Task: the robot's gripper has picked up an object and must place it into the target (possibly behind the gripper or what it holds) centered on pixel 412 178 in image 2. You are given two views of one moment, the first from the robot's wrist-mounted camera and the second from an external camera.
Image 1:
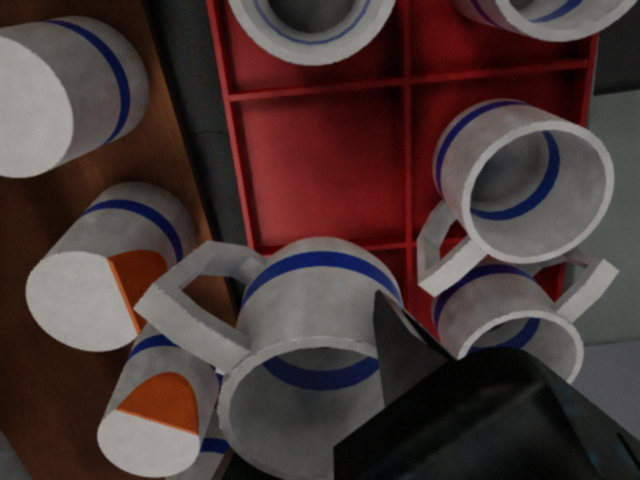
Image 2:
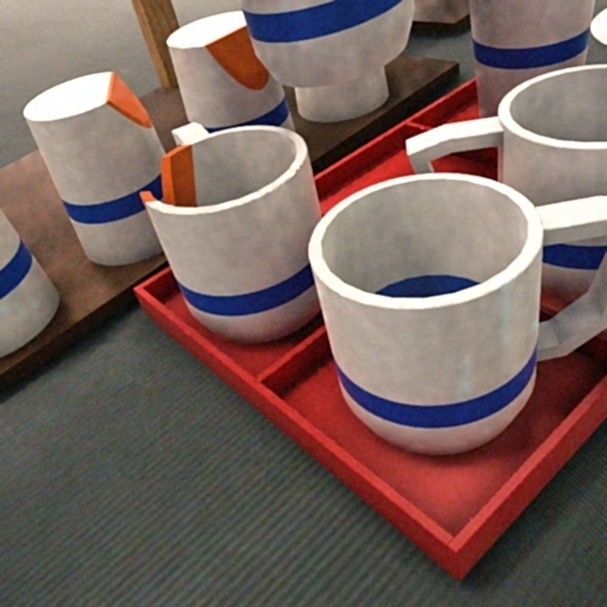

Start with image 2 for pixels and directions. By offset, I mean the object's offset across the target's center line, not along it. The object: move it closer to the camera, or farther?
Farther
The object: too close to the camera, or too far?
Too close
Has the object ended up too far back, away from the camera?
No
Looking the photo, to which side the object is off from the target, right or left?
Left
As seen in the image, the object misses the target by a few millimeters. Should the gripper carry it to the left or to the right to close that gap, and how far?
To the right, 21.5 mm
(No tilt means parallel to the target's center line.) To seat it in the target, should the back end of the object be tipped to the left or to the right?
right
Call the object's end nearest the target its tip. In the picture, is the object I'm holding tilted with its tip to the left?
No
